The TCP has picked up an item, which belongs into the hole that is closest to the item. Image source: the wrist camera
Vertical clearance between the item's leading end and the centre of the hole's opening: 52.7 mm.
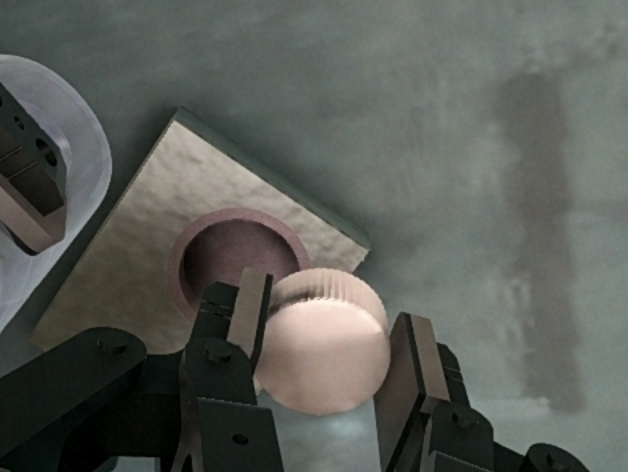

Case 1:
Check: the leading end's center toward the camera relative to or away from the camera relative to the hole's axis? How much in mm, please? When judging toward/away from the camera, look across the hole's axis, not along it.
Toward, 12 mm
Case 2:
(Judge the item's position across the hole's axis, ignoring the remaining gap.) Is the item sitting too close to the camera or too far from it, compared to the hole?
Too close
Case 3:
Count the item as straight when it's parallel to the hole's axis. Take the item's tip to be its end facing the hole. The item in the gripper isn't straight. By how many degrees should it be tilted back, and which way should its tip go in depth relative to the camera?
5°, tip away from the camera
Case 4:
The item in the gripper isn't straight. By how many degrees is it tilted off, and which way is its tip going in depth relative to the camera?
5°, tip toward the camera
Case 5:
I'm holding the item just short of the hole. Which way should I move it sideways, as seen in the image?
Left.
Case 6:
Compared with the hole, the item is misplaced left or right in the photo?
Right
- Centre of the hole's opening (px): (239, 276)
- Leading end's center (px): (321, 324)
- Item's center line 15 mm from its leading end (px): (320, 358)
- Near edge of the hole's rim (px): (245, 219)
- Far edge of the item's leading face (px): (313, 379)
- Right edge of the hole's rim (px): (299, 283)
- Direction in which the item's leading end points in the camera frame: [-0.01, -0.46, 0.89]
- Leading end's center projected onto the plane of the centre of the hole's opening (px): (321, 248)
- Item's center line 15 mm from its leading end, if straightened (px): (321, 352)
